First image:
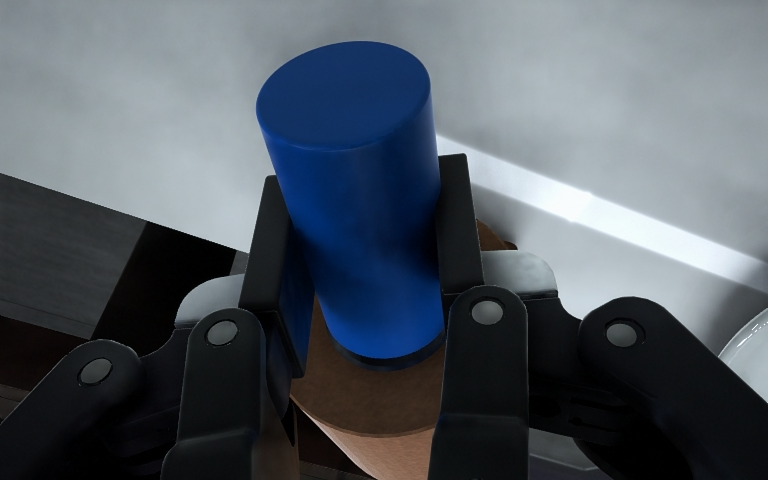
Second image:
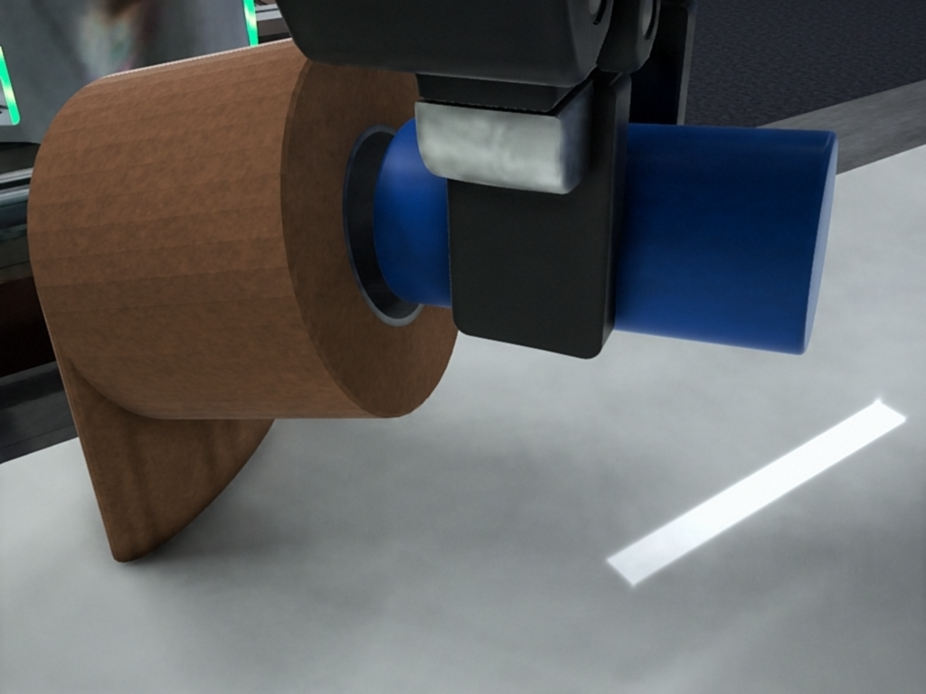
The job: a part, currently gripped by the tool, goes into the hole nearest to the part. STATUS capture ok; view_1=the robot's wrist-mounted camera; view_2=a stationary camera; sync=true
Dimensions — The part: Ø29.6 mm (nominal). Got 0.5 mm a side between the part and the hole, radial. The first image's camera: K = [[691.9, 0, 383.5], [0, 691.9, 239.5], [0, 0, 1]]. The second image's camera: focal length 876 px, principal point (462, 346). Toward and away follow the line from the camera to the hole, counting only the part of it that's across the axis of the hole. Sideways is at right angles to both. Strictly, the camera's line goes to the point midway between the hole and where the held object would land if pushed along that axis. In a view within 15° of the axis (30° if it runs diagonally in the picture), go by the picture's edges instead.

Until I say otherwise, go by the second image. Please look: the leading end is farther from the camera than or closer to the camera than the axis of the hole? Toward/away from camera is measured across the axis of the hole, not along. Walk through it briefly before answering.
The second image: leading end at (418, 210), hole at (393, 226)
The first image: leading end at (388, 304), hole at (390, 306)
Let g be the gap along the axis, d the offset away from the second image's camera, and s the offset downward in the second image
s ≈ -2.1 mm
In the second image it looks 4.2 mm out along the axis: 0.89 g + 0.45 d = 4.2
In the first image it looks -0.4 mm across the axis (right is positive): -0.73 d + 0.69 s = -0.4
Solving: g = 5.4 mm, d = -1.4 mm
So: Closer
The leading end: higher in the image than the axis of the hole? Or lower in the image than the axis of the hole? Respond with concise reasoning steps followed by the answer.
Leading end at (418, 210), hole at (393, 226)
Gap along the axis ≈ 5.4 mm
Pushed straight in, it lands at (388, 213)
Its miss has a component of 12.9 px up in the image
Scale that way ≈ 6.17 px/mm
Offset = 12.9 / 6.17 = 2.1 mm
So: Higher
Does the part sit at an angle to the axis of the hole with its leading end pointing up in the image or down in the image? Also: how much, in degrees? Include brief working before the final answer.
Leading end at (418, 210)
50 mm back along its center line: (740, 238)
If it were straight, that would be at (744, 176)
The difference has a component of 61.2 px down in the image
At about 7.31 px/mm, that's 61.2 / 7.31 = 8.4 mm
Its back end leans asin(8.4 / 50) = 10° that way, so its leading end points up in the image
So: Up, 10 degrees
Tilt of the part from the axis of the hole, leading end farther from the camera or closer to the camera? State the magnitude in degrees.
Farther, 3 degrees
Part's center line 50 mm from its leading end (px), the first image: (351, 137)
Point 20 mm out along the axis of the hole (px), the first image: (368, 263)
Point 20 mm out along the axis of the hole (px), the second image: (508, 214)
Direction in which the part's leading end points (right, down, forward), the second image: [-0.90, -0.14, 0.41]
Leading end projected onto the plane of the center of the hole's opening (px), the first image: (393, 315)
